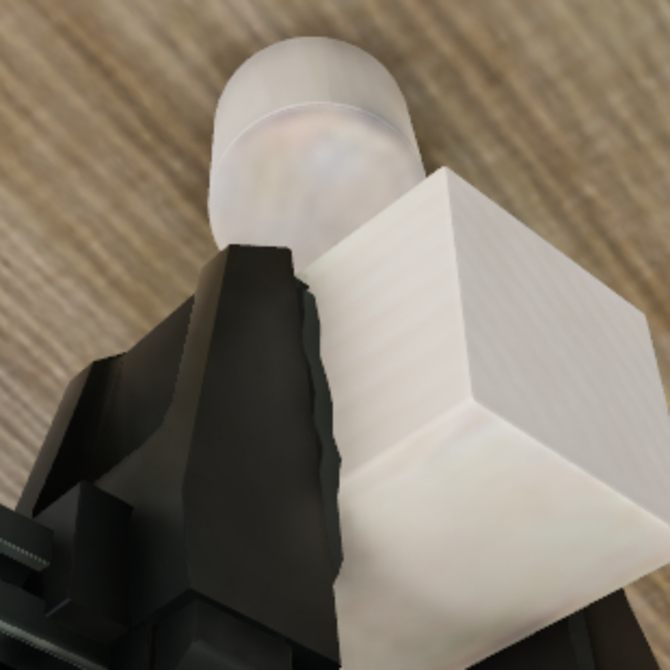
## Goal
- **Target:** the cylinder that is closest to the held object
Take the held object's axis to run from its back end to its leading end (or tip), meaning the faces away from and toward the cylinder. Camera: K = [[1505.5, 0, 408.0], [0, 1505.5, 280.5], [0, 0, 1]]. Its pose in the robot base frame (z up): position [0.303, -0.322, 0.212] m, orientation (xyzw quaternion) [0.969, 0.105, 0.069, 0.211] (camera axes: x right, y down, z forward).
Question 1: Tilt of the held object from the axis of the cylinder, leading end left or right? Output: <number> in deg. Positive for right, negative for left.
+4
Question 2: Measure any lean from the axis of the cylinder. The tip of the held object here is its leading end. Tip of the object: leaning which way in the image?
Right
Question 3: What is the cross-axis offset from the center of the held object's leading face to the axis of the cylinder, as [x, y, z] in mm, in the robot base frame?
[-0.4, 3.8, 0.0]
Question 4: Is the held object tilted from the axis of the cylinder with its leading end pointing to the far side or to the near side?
Near side
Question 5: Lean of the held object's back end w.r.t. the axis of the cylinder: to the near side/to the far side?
Far side
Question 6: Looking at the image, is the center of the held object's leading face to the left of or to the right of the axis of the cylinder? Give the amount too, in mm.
Left, 0.8 mm
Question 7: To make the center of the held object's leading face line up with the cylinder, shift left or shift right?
Right
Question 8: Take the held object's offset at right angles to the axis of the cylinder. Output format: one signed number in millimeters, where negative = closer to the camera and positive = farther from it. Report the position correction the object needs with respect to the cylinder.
-3.8
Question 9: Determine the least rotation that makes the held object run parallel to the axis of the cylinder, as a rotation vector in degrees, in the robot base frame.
[-20, -2, 0]
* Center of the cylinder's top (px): (320, 209)
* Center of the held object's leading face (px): (330, 390)
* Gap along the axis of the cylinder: 41.4 mm
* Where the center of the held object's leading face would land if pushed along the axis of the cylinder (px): (316, 236)
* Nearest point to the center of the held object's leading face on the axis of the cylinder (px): (334, 359)
